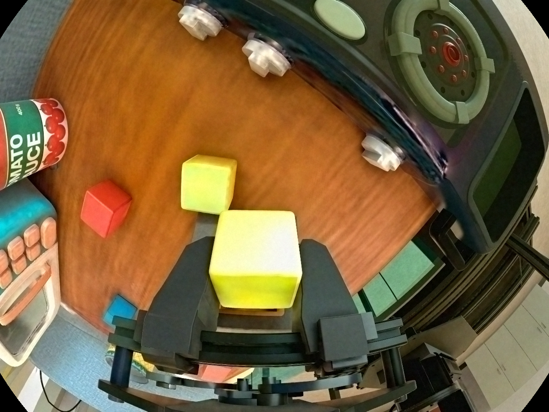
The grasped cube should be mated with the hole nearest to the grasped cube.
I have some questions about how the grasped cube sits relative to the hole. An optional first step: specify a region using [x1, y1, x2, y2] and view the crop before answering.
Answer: [180, 210, 350, 380]
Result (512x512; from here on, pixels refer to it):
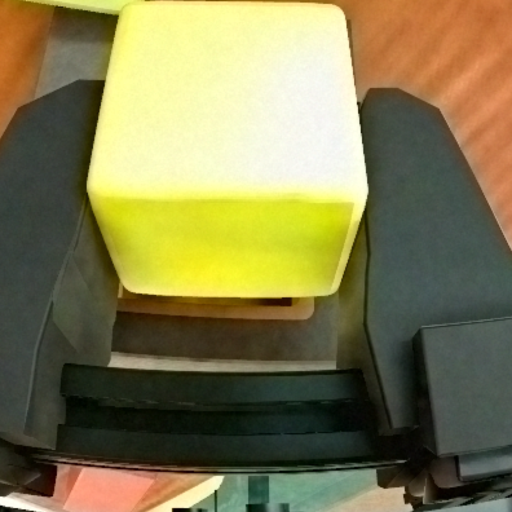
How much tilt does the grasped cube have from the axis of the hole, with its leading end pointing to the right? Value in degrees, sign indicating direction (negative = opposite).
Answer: 0
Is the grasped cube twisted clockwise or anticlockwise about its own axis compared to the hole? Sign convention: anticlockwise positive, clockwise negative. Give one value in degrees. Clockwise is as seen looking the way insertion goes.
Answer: 1
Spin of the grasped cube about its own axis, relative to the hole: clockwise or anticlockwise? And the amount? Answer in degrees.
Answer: anticlockwise, 1°
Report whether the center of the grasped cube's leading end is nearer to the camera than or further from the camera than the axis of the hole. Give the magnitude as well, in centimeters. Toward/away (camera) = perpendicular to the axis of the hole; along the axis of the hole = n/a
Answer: nearer, 0.63 cm
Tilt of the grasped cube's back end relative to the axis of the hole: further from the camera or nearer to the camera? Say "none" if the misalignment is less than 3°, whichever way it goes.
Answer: further
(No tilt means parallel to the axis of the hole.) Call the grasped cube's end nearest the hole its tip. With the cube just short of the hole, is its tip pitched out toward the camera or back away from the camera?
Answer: Out toward the camera
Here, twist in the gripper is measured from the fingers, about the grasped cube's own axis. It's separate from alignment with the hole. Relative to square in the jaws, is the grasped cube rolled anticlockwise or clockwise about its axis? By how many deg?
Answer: clockwise, 1°
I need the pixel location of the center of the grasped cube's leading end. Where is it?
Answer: x=231, y=209
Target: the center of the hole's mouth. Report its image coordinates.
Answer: x=205, y=215
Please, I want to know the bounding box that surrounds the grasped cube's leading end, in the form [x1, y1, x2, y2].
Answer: [124, 128, 338, 299]
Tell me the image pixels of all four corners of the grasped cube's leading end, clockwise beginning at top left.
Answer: x=143, y=128, x=324, y=130, x=338, y=299, x=124, y=297
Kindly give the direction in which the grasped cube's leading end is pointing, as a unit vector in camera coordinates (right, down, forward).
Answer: [-0.04, 0.75, 0.67]
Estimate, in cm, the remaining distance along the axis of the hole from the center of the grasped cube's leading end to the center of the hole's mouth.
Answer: 1.81 cm
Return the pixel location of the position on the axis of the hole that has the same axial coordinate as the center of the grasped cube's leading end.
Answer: x=200, y=173
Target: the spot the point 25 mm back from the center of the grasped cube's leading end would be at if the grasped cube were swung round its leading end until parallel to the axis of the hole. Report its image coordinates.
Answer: x=231, y=130
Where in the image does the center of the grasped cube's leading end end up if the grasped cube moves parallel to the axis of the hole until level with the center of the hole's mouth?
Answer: x=232, y=247
